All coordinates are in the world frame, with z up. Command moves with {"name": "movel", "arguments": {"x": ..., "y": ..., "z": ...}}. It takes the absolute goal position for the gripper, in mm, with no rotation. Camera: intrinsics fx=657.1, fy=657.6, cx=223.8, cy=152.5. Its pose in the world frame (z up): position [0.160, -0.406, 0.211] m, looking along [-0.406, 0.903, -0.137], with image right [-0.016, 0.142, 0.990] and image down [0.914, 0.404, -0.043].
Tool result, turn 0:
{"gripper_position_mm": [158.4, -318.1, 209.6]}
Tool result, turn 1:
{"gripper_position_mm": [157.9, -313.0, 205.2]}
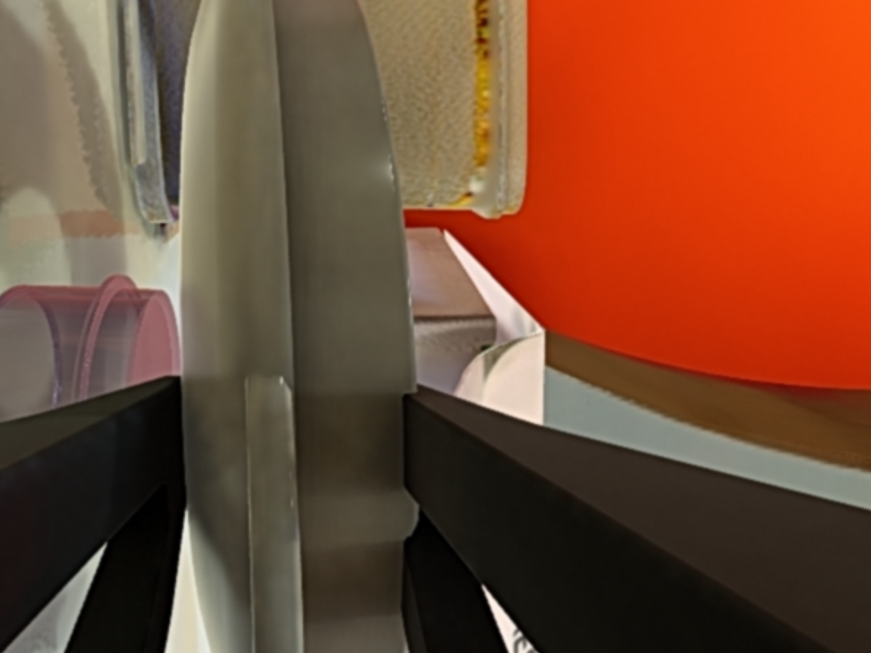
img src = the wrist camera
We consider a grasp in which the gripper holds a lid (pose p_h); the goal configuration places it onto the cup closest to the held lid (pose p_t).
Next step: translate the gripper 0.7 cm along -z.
{"name": "movel", "arguments": {"x": 157.9, "y": -313.0, "z": 198.2}}
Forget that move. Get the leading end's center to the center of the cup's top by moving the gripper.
{"name": "movel", "arguments": {"x": 176.6, "y": -311.8, "z": 197.4}}
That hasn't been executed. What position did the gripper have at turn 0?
[158.4, -318.1, 209.6]
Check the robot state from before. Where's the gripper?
[157.9, -313.0, 205.2]
